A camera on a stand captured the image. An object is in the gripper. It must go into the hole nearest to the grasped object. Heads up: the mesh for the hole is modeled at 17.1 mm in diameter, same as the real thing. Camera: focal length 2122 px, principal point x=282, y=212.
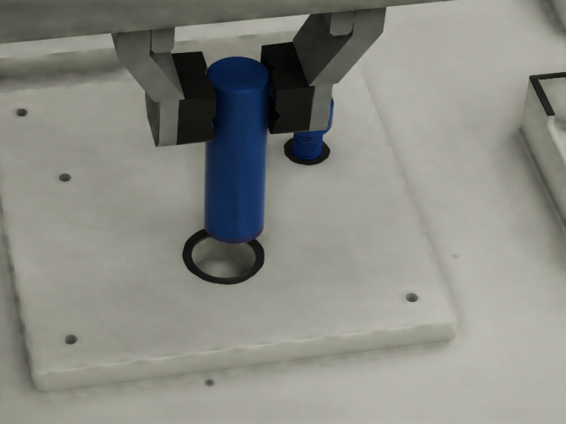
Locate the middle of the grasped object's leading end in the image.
x=234, y=226

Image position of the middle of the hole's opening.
x=223, y=255

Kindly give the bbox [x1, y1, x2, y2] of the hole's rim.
[191, 233, 255, 277]

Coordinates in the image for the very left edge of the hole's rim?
x=191, y=253

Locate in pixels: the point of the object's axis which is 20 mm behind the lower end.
x=235, y=166

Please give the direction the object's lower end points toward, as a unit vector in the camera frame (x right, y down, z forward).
[-0.03, 0.79, 0.62]

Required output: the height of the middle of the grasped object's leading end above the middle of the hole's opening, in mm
5.8

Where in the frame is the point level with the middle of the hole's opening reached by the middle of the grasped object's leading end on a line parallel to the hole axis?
x=233, y=242

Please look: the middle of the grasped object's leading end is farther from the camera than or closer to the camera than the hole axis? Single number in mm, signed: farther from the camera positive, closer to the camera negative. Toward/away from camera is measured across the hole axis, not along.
5.3

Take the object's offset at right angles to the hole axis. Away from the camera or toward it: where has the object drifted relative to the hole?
Away from it

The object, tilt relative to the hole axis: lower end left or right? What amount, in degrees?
1.7° right

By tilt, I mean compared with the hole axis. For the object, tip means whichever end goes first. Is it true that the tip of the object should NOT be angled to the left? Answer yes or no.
no

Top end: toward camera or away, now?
away

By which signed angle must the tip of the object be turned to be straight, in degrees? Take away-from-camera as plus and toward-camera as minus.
+4.7°
